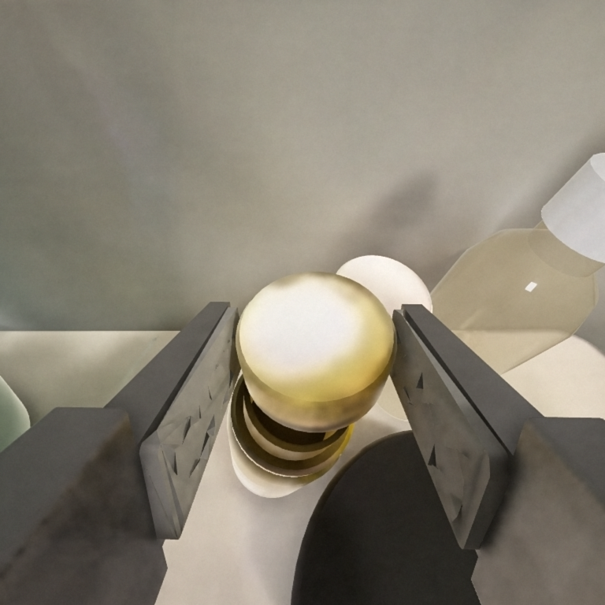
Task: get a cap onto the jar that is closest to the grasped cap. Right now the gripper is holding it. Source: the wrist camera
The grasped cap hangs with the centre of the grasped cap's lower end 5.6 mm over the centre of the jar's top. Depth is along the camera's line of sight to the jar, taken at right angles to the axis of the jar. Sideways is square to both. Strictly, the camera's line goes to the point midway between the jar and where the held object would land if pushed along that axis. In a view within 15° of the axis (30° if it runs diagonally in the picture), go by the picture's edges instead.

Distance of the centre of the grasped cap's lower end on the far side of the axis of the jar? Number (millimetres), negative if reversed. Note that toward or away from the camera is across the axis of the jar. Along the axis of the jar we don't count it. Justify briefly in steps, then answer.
Leading end at (314, 361), jar at (301, 390)
Gap along the axis ≈ 5.6 mm
Pushed straight on, it lands at (309, 371)
Its miss has a component of 21.5 px farther from the camera
Scale that way ≈ 3.97 px/mm
Offset = 21.5 / 3.97 = 5.4 mm
Final answer: 5.4

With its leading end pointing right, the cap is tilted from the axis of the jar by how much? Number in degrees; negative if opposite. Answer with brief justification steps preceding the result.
Leading end at (314, 361)
10 mm back along its center line: (315, 338)
If it were straight, that would be at (323, 341)
The difference has a component of 8.5 px left
At about 4.96 px/mm, that's 8.5 / 4.96 = 1.7 mm
Its upper end leans asin(1.7 / 10) = 10° that way, so its leading end points right
Final answer: 10
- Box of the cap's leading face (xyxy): [244, 306, 384, 434]
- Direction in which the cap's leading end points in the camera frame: [0.00, 0.62, 0.79]
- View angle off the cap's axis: 27°
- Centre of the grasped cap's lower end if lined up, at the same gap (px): (305, 382)
